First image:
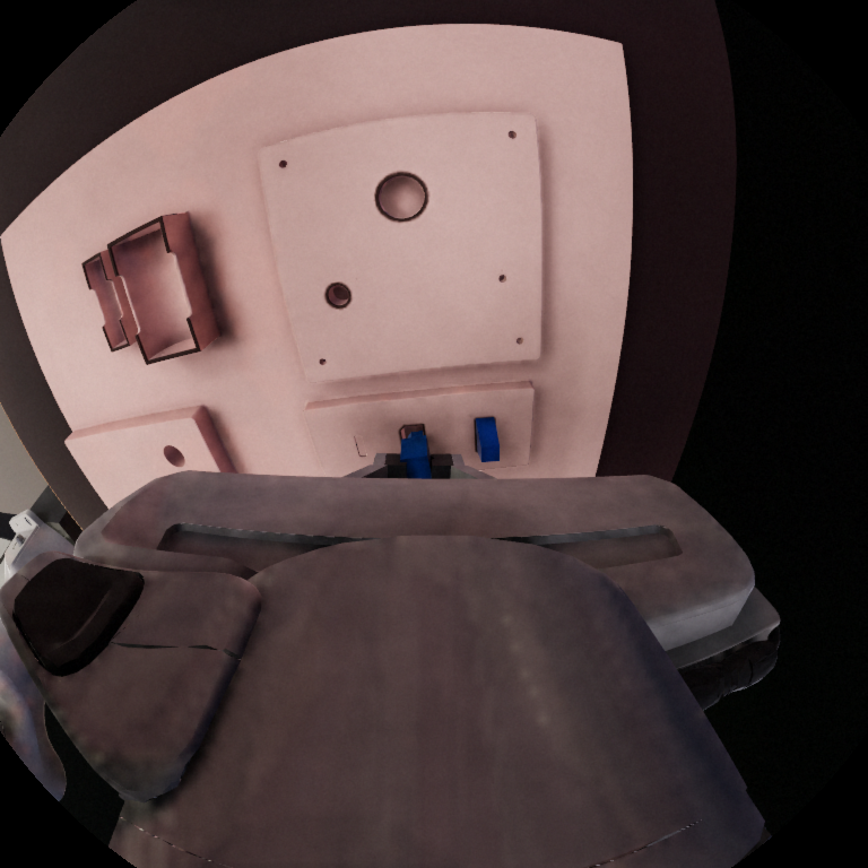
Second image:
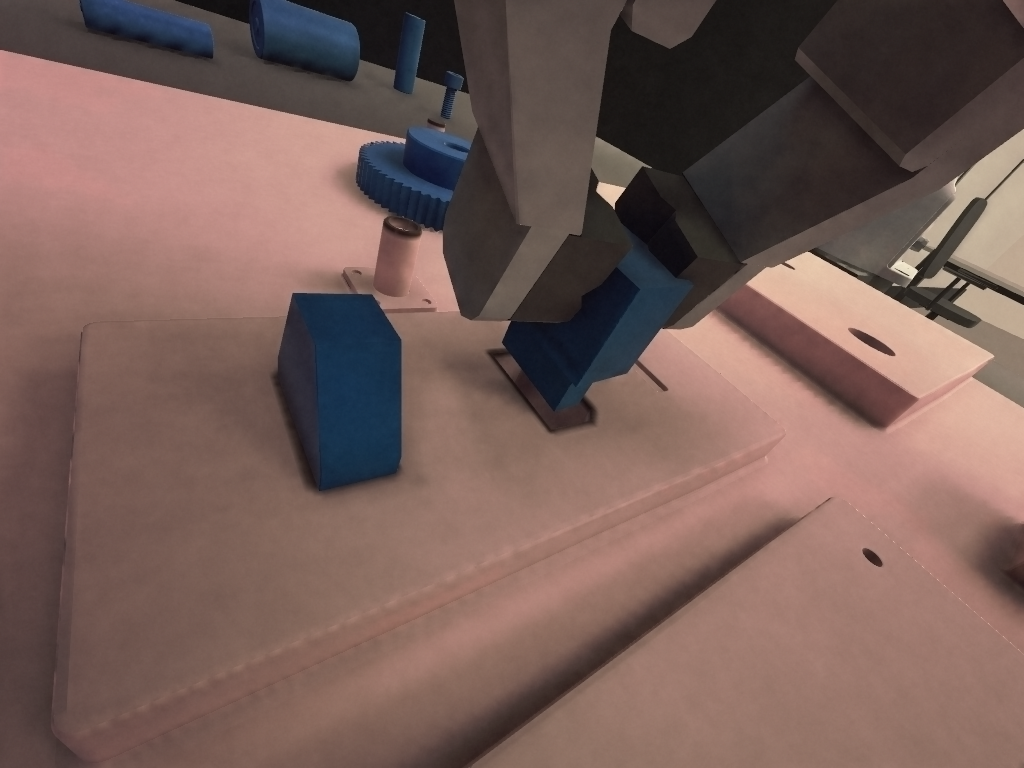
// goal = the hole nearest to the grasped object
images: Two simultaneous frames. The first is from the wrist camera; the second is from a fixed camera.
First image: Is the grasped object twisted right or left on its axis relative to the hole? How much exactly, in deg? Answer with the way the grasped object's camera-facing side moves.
3° left
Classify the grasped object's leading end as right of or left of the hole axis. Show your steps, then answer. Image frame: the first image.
Leading end at (417, 445), hole at (413, 441)
Gap along the axis ≈ 3.6 mm
Pushed straight in, it lands at (417, 441)
Its miss has a component of 4.2 px right
Scale that way ≈ 1.93 px/mm
Offset = 4.2 / 1.93 = 2.2 mm
Answer: Right
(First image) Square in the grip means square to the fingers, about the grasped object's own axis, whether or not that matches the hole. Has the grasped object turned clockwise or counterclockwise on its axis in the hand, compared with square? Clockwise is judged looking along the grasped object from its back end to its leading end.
Counterclockwise
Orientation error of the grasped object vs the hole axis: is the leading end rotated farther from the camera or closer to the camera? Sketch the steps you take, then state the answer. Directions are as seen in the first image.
Leading end at (417, 445)
20 mm back along its center line: (418, 468)
If it were straight, that would be at (417, 471)
The difference has a component of 3.2 px closer to the camera
At about 1.61 px/mm, that's 3.2 / 1.61 = 2.0 mm
Its back end leans asin(2.0 / 20) = 6° that way, so its leading end points farther from the camera
Answer: Farther
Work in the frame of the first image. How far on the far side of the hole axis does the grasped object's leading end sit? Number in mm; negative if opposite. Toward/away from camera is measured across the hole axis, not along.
-0.5
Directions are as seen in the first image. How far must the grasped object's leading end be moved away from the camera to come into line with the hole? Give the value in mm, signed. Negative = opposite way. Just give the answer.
0.5
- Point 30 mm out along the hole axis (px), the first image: (412, 481)
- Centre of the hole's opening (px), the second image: (544, 384)
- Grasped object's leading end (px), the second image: (543, 371)
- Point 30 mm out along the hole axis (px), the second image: (621, 229)
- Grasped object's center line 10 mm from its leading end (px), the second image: (567, 328)
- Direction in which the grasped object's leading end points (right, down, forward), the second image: [-0.35, 0.67, 0.66]
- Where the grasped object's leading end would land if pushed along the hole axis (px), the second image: (535, 386)
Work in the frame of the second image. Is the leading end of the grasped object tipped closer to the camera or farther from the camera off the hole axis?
Farther
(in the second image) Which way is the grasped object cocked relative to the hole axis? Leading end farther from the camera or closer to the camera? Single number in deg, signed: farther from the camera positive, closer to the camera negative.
5
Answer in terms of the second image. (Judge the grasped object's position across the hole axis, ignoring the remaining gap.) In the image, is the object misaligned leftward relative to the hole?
Yes
